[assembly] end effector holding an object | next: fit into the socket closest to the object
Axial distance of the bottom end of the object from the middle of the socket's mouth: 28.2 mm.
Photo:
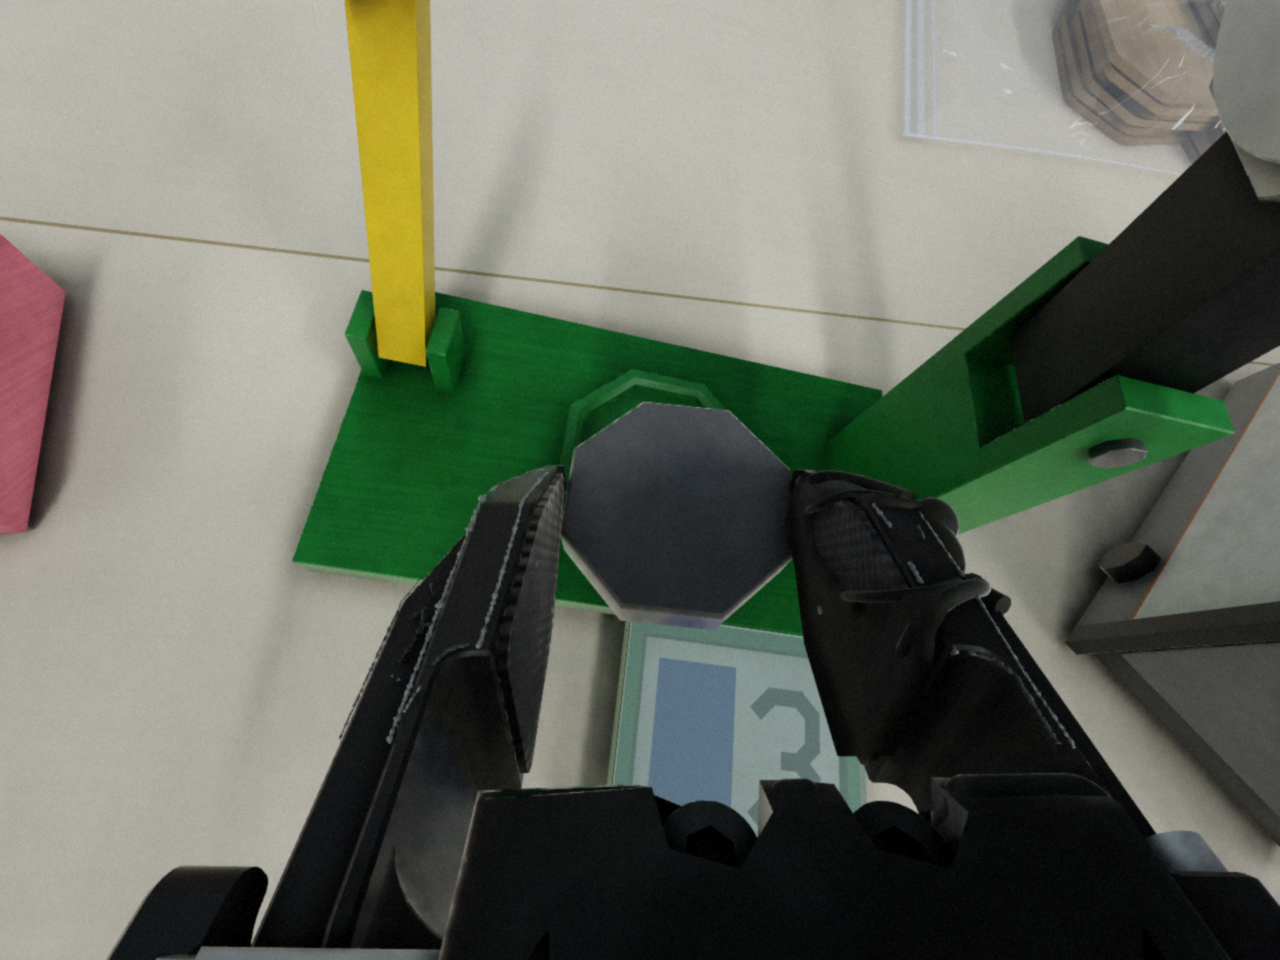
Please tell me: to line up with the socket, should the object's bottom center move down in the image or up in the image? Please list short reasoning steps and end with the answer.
Bottom at x=674, y=521, socket at x=659, y=458
Gap along the axis ≈ 28.2 mm
Pushed straight in, it lands at x=645, y=553
Its miss has a component of 95.8 px down in the image
Scale that way ≈ 3.52 px/mm
Offset = 95.8 / 3.52 = 27.2 mm
Final answer: up

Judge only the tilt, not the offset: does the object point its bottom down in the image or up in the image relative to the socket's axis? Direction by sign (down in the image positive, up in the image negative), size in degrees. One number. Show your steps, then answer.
Bottom at x=674, y=521
10 mm back along its center line: x=679, y=502
If it were straight, that would be at x=687, y=506
The difference has a component of 3.7 px up in the image
At about 4.84 px/mm, that's 3.7 / 4.84 = 0.8 mm
Its back end leans asin(0.8 / 10) = 5° that way, so its bottom points down in the image
Final answer: 5

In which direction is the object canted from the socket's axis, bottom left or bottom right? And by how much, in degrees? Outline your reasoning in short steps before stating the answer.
Bottom at x=674, y=521
10 mm back along its center line: x=679, y=502
If it were straight, that would be at x=687, y=506
The difference has a component of 8.1 px left
At about 4.94 px/mm, that's 8.1 / 4.94 = 1.6 mm
Its back end leans asin(1.6 / 10) = 9° that way, so its bottom points right
Final answer: 9° right
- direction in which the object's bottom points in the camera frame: [-0.04, 0.44, 0.90]
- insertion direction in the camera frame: [-0.20, 0.36, 0.91]
